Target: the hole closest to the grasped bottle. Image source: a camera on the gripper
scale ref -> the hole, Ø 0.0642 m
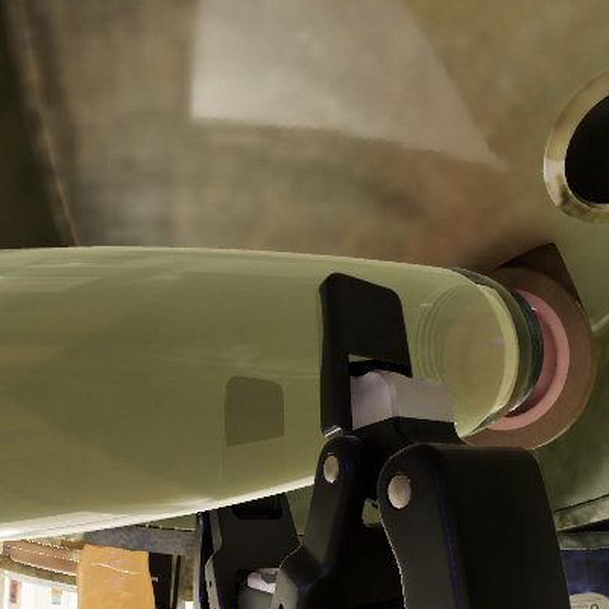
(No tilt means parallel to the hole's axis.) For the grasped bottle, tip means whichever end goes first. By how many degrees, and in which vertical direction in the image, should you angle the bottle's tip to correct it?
12° down
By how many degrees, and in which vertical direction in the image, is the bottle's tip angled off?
12° up
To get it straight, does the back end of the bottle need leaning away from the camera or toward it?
Toward the camera
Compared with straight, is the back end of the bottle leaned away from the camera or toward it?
Away from the camera
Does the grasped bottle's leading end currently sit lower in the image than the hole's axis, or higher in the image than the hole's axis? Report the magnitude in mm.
2 mm higher
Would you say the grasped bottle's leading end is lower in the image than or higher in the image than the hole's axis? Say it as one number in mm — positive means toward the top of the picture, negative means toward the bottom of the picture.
2
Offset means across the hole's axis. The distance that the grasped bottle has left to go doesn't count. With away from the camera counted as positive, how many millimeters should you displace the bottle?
6 mm
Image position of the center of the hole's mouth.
(502, 358)
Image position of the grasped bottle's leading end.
(485, 348)
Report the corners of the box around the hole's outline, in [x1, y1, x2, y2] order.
[452, 300, 557, 418]
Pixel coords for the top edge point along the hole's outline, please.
(516, 301)
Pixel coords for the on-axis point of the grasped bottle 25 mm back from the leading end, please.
(454, 351)
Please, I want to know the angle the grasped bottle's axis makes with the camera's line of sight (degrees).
32
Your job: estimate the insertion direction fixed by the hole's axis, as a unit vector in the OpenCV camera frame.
[0.78, 0.11, 0.61]
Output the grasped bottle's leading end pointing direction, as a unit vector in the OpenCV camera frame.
[0.86, -0.06, 0.50]
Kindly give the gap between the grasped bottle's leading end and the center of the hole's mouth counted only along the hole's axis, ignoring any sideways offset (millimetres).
37
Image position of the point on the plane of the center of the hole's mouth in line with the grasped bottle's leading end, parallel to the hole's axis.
(512, 356)
